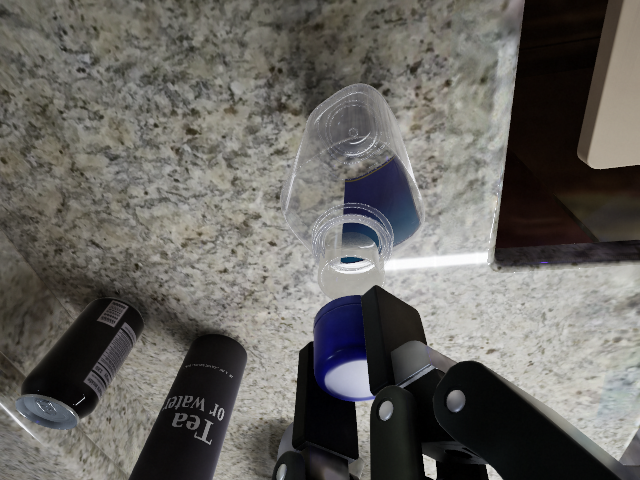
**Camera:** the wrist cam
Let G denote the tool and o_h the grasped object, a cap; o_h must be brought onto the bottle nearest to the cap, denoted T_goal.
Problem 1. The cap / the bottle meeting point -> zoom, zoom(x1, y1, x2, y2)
zoom(290, 230, 480, 420)
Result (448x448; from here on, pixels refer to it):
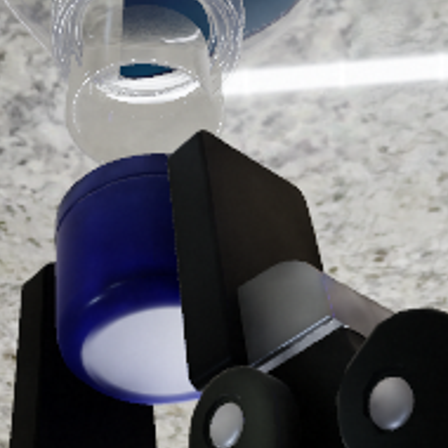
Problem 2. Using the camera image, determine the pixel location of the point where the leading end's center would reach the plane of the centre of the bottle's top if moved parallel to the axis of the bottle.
[151, 184]
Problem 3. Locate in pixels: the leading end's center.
[151, 222]
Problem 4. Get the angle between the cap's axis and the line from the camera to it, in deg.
49 deg
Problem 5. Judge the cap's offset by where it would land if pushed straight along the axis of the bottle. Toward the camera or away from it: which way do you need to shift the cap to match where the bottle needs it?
Toward
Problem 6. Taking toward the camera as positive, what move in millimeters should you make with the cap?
15 mm
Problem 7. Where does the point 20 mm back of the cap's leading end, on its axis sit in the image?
[163, 332]
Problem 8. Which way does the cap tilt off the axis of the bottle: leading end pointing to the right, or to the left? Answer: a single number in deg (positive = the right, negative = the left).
-5
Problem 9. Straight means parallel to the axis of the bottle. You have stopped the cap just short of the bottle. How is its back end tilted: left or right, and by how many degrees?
Right, 5°
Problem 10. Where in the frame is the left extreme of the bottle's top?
[63, 116]
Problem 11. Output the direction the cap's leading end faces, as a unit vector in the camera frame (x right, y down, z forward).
[-0.01, -0.58, 0.82]
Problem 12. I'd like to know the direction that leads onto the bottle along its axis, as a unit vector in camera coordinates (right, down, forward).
[0.08, -0.57, 0.82]
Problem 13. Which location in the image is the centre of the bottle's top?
[144, 118]
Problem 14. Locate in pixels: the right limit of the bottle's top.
[226, 119]
